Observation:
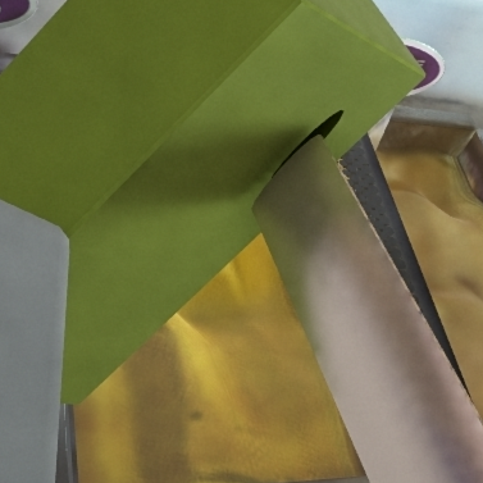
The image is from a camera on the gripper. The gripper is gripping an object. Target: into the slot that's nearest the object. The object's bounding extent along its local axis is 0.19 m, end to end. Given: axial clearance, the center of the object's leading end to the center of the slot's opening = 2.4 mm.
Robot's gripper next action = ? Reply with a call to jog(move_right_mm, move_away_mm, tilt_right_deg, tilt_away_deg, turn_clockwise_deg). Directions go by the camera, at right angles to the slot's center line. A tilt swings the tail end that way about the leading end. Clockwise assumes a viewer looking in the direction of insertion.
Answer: jog(4.5, 0.4, 1, 10, 0)

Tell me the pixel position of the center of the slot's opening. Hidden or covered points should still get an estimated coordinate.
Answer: (306, 147)

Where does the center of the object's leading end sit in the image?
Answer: (286, 172)

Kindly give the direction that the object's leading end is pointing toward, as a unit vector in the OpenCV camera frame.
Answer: [-0.40, -0.58, 0.71]

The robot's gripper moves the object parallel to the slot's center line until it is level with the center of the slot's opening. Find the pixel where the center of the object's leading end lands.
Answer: (279, 161)

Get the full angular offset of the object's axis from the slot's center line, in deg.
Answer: 10°
